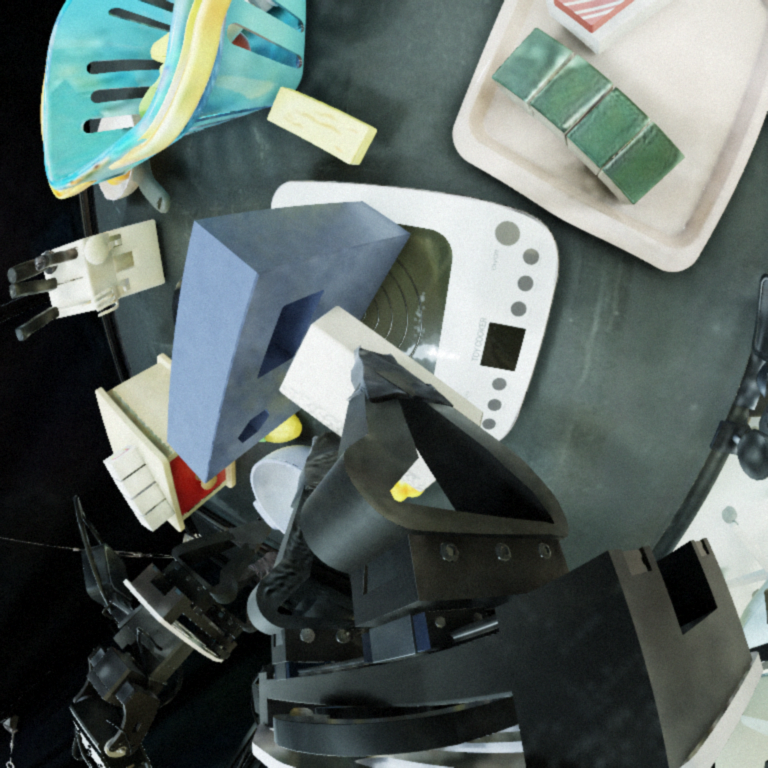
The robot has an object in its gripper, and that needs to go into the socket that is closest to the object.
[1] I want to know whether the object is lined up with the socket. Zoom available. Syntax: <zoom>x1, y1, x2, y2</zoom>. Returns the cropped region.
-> <zoom>200, 190, 410, 400</zoom>
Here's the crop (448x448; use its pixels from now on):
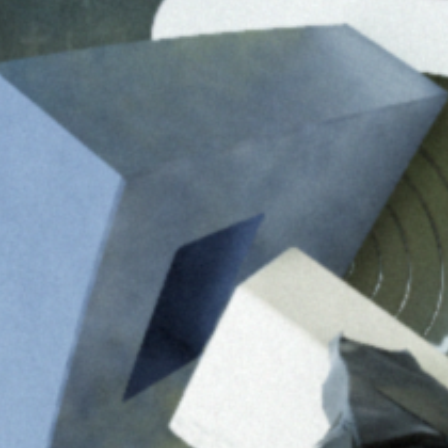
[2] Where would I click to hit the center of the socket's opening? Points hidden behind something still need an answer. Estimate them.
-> [190, 309]
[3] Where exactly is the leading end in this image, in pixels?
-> [227, 337]
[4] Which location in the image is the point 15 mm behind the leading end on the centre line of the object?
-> [292, 385]
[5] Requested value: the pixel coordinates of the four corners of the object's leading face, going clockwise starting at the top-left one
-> [236, 284], [293, 242], [220, 378], [165, 429]
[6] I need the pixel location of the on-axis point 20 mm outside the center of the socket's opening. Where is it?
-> [262, 372]
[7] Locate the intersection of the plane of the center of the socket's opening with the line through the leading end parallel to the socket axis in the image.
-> [177, 293]
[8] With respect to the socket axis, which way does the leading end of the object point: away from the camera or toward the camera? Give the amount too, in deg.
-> 7 degrees toward
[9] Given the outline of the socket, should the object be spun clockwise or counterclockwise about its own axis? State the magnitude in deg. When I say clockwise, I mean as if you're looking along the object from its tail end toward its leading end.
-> 2 degrees counterclockwise
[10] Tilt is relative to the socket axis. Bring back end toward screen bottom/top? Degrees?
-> Toward screen bottom, 4°
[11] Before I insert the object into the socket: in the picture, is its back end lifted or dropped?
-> Lifted
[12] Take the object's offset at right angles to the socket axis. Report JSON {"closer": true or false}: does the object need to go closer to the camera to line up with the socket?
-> {"closer": false}
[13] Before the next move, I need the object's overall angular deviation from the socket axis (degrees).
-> 8
